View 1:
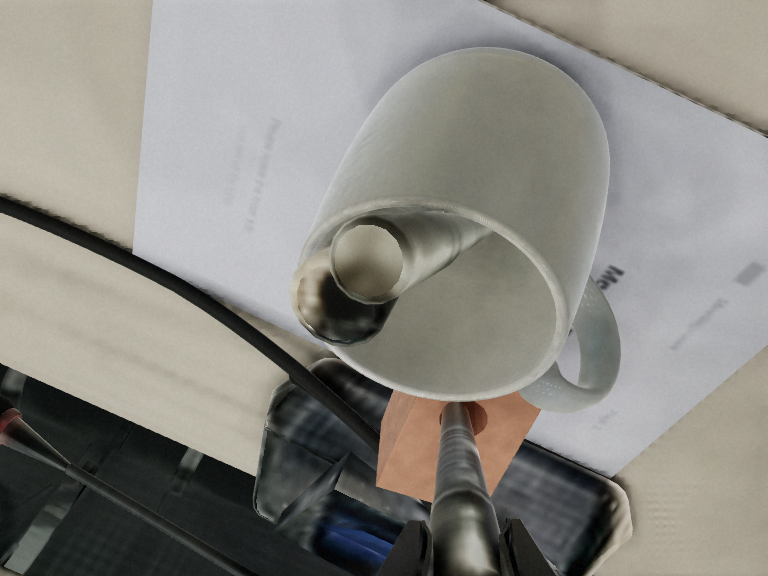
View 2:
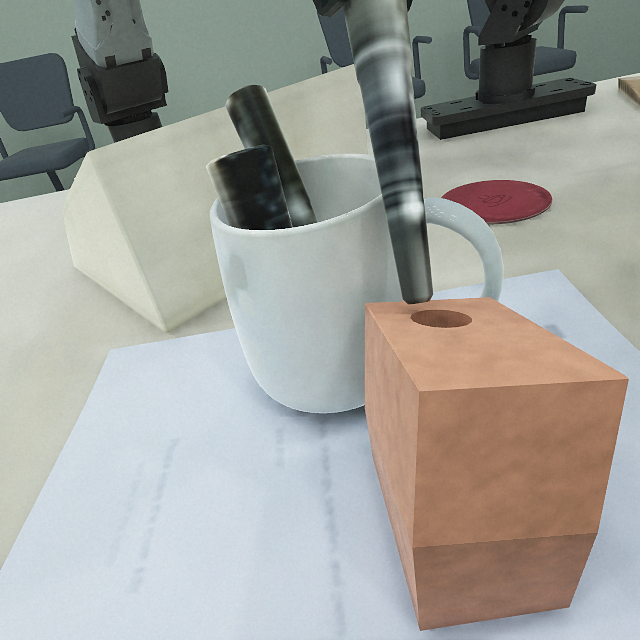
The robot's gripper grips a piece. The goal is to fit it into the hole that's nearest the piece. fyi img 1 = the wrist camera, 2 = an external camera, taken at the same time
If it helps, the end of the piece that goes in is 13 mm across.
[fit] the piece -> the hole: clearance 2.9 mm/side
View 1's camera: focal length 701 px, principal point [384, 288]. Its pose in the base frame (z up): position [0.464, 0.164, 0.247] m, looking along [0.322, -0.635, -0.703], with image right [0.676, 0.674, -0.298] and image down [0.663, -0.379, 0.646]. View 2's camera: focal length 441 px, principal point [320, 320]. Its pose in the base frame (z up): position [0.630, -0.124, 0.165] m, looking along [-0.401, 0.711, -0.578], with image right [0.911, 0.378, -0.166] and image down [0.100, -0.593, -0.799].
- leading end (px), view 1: [455, 411]
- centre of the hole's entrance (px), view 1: [463, 419]
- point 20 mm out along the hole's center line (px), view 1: [465, 454]
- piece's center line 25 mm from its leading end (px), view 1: [457, 438]
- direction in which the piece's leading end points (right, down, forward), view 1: [0.07, -0.21, 0.97]
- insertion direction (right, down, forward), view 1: [0.05, -0.48, 0.88]
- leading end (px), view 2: [418, 302]
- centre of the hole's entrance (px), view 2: [440, 318]
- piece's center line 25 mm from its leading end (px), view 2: [407, 226]
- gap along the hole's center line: 0.39 cm
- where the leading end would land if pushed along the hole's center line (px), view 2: [418, 314]
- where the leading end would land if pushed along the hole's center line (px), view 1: [454, 405]
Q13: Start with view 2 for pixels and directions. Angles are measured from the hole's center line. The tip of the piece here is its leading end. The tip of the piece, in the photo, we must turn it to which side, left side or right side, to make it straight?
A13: left
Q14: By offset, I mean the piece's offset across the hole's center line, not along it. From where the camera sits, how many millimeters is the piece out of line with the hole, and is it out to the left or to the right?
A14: 7.1 mm, to the left
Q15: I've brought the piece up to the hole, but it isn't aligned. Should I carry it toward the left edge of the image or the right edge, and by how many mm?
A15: The right edge, 7.1 mm
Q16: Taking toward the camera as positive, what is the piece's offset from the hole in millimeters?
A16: -3.2 mm
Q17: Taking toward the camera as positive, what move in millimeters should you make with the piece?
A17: 3.2 mm
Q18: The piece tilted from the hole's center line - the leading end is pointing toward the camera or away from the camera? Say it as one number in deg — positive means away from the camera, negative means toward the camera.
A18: -13
